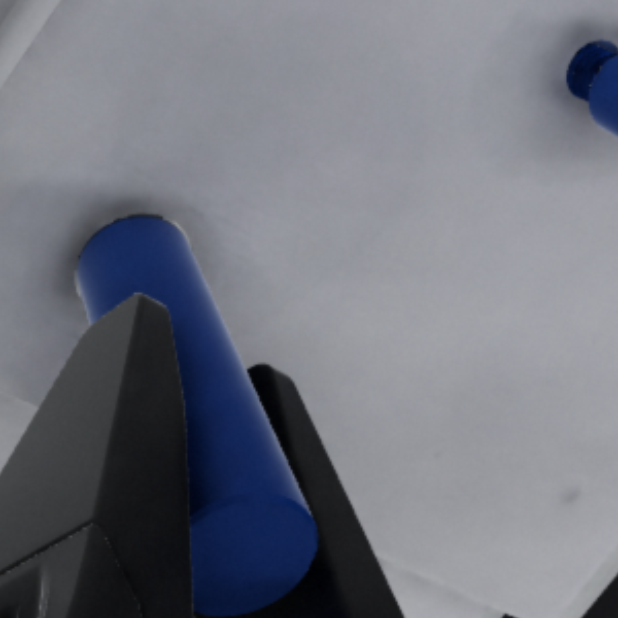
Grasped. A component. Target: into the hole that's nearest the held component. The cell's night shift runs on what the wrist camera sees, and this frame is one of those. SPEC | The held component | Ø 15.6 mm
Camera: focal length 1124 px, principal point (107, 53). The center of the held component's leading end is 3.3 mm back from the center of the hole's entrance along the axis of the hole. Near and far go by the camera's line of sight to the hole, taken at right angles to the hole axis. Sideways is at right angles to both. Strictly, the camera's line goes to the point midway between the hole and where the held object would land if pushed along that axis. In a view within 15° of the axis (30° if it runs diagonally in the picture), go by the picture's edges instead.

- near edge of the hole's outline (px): (109, 223)
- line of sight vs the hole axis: 34.5 degrees
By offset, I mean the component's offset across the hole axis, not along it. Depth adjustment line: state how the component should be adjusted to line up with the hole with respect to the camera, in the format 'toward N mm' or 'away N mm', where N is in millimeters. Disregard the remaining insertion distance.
away 3.2 mm
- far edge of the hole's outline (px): (160, 313)
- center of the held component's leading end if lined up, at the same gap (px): (142, 281)
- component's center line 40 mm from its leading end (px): (215, 488)
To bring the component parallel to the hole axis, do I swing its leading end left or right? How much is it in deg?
left, 5.9 degrees
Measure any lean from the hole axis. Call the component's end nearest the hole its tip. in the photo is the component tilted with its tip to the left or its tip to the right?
right
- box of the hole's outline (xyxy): [76, 214, 193, 322]
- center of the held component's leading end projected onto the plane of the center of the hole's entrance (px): (127, 251)
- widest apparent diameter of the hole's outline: 123 px
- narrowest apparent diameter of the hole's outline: 102 px
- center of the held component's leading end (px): (133, 263)
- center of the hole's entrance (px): (135, 269)
